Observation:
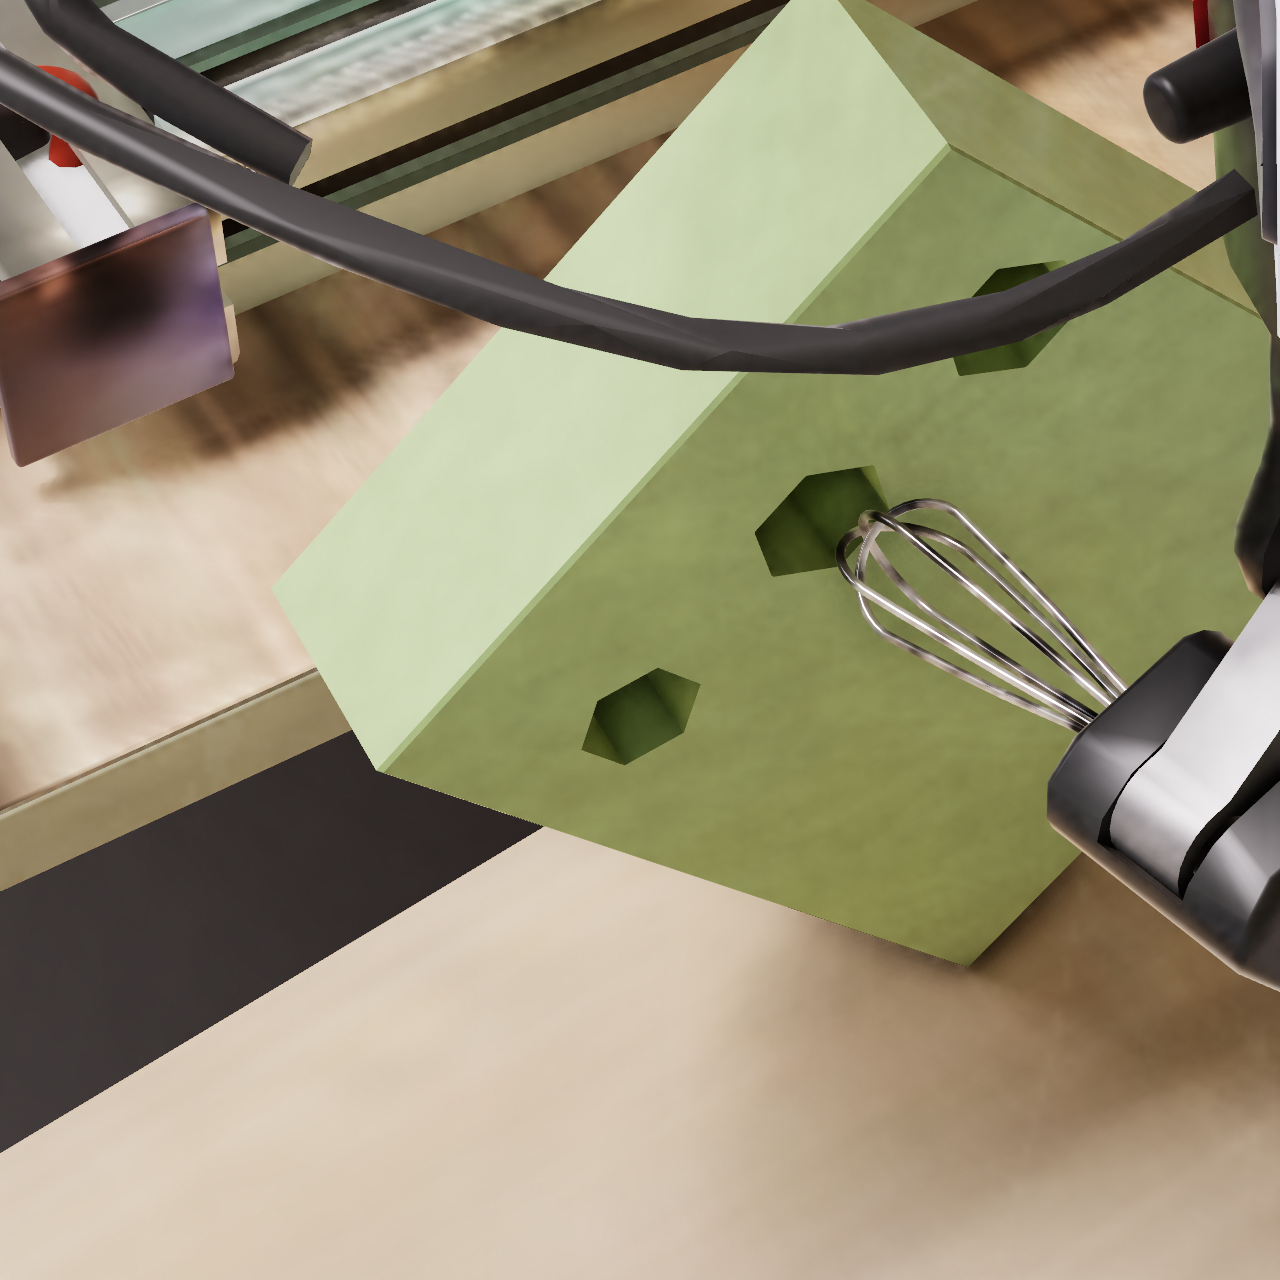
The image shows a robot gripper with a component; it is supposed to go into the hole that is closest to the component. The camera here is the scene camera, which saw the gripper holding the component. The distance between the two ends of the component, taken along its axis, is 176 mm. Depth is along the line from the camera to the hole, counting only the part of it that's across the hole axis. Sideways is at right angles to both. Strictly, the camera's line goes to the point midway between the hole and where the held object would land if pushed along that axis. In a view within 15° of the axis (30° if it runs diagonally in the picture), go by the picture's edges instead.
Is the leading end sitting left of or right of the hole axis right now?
Right

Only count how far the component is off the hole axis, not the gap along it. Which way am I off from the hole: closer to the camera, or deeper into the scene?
Closer to the camera.

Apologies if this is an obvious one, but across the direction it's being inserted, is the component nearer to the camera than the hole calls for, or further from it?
nearer

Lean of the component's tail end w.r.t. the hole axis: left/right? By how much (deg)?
Right, 15°

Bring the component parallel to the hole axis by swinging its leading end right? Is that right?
Yes

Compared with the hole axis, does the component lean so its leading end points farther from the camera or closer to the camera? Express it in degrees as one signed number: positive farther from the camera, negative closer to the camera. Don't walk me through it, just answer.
1

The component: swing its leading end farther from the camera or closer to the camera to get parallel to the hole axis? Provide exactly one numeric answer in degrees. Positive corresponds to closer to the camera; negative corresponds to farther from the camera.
1

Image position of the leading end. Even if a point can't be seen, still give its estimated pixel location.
[858, 527]

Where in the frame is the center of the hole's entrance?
[822, 521]

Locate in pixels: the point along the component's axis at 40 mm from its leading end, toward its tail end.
[1076, 690]

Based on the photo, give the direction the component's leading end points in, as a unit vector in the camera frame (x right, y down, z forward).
[-0.62, -0.50, 0.60]

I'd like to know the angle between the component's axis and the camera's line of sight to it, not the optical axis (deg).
54°

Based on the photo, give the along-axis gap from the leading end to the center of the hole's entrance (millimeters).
4.9 mm

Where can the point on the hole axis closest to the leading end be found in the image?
[840, 547]

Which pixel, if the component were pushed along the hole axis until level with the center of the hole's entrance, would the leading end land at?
[840, 501]
